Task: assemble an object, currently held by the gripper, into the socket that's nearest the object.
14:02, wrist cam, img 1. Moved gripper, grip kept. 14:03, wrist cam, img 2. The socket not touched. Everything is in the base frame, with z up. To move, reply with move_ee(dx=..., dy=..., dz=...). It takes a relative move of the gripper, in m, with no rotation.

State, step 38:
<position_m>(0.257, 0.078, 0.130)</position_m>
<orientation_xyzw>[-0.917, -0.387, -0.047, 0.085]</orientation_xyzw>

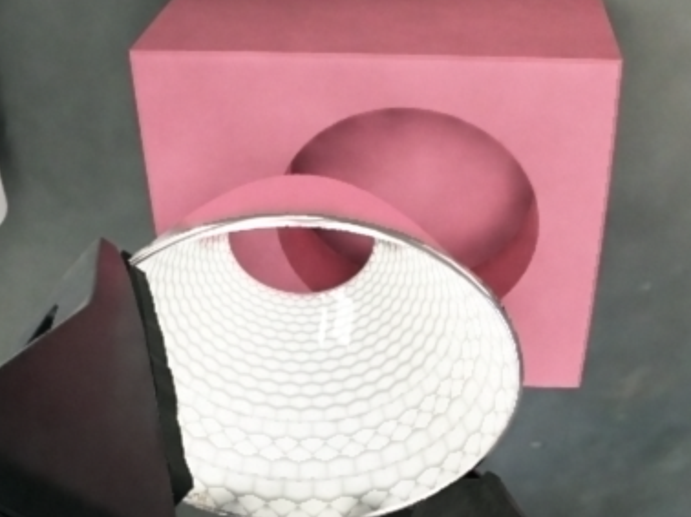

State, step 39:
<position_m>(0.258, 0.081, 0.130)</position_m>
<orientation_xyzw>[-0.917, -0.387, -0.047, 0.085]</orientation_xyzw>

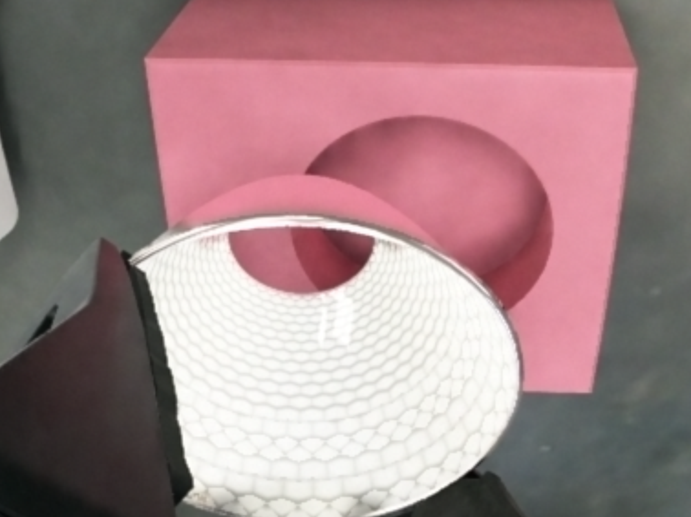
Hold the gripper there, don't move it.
move_ee(dx=0.000, dy=0.000, dz=0.000)

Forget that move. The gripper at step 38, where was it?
(0.257, 0.078, 0.130)

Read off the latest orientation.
[-0.917, -0.387, -0.047, 0.085]
